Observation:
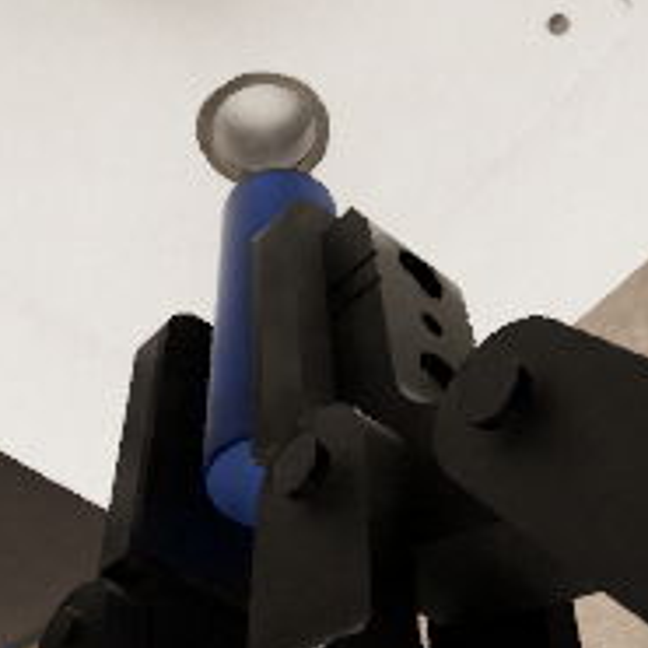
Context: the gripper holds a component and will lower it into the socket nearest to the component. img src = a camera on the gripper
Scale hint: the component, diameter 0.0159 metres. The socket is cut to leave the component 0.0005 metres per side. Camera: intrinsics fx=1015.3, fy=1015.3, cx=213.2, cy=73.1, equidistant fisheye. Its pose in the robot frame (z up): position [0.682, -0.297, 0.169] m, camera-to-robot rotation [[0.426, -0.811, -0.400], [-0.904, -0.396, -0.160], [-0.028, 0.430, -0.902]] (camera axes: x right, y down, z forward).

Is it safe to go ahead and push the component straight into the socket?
Not yet. Shift the component 2 mm to the left and 2 mm further from the camera. Then push it straight in.

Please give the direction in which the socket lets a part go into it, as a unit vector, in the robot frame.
[0.00, 0.00, -1.00]

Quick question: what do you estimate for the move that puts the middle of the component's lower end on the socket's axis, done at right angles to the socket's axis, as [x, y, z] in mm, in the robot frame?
[-2.8, 0.4, 0.0]

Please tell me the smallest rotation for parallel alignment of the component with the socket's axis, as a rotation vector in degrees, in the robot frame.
[1, 1, 0]

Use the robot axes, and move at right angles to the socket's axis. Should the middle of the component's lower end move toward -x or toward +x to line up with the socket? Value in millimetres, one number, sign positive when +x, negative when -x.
-3

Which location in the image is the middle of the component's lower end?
(279, 215)

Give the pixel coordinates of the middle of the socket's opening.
(264, 131)

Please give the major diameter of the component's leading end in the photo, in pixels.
115 px

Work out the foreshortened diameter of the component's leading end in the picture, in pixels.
95 px

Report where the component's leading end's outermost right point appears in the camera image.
(337, 213)

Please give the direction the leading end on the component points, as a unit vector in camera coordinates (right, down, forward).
[0.05, -0.44, 0.90]

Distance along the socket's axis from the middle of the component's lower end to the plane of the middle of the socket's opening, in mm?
28 mm

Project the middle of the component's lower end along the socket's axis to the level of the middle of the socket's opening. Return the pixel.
(274, 119)

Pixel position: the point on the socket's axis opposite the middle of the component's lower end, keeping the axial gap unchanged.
(267, 229)

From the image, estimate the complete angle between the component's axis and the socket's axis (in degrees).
1 degree
